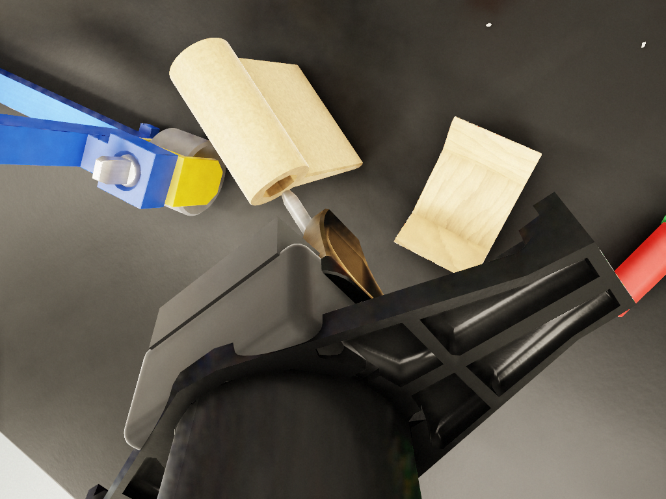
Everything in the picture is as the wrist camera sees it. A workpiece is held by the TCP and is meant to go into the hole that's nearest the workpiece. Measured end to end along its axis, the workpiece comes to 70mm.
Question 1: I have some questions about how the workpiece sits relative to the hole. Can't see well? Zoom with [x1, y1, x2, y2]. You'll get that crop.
[220, 160, 320, 260]
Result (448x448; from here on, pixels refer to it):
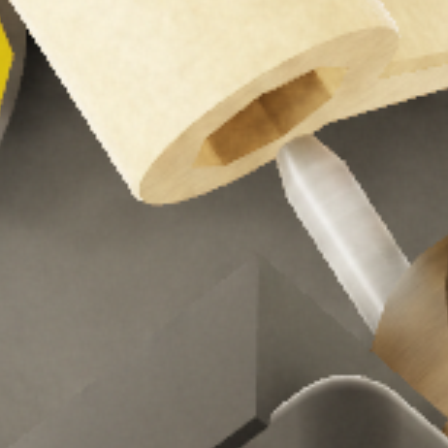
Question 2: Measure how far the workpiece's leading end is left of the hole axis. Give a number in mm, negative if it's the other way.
-0.4
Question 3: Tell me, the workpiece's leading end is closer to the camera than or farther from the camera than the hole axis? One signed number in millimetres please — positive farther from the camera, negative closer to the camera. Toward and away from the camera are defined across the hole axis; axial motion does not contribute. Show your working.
Leading end at (292,143), hole at (270,117)
Gap along the axis ≈ 2.3 mm
Pushed straight in, it lands at (278,122)
Its miss has a component of 8.2 px farther from the camera
Scale that way ≈ 2.86 px/mm
Offset = 8.2 / 2.86 = 2.9 mm
Answer: 2.9
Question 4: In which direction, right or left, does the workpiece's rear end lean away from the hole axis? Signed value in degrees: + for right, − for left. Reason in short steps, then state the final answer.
Leading end at (292,143)
10 mm back along its center line: (351,236)
If it were straight, that would be at (352,236)
The difference has a component of 0.5 px left
At about 11.28 px/mm, that's 0.5 / 11.28 = 0.0 mm
Its rear end leans asin(0.0 / 10) = 0° that way
Answer: 0
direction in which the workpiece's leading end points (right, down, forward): [-0.54, -0.84, 0.11]
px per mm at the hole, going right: 11.4
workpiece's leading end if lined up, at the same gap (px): (284,139)
